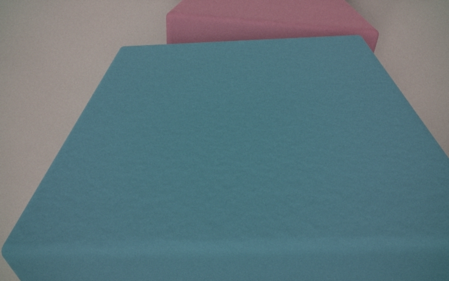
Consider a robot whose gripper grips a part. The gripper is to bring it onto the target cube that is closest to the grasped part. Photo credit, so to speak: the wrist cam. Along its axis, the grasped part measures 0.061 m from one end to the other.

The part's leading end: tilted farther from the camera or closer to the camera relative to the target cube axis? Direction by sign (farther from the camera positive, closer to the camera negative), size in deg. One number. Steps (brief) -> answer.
If it were straight, the part would be seen about 30° from end-on
It's seen about 37° from end-on
Its rear end leans 37 - 30 = 7° farther from the camera, so its leading end points closer to the camera
=> -7
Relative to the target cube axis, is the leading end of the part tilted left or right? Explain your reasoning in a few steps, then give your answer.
Leading end at (242, 135)
30 mm back along its center line: (244, 213)
If it were straight, that would be at (235, 201)
The difference has a component of 10.1 px right
At about 4.36 px/mm, that's 10.1 / 4.36 = 2.3 mm
Its rear end leans asin(2.3 / 30) = 4° that way, so its leading end points left
=> left
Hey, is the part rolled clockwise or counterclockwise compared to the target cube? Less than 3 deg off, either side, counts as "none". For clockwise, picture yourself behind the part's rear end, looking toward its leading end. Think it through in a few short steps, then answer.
Across its leading end, its midline runs from (142, 138) to (344, 131)
Matched to the target cube, that would run from (141, 129) to (342, 141)
So it's rolled about 6° counterclockwise
=> counterclockwise
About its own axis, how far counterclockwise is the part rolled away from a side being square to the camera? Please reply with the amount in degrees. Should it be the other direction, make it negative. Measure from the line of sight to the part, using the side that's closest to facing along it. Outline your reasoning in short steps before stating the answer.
Across its leading end, its midline runs from (142, 138) to (344, 131)
Square to the camera, that would run from (142, 138) to (344, 132)
So it's rolled about 0°
=> 0
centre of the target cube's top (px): (259, 117)
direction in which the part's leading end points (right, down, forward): [0.02, -0.62, 0.79]
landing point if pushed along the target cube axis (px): (244, 118)
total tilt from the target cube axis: 9 deg
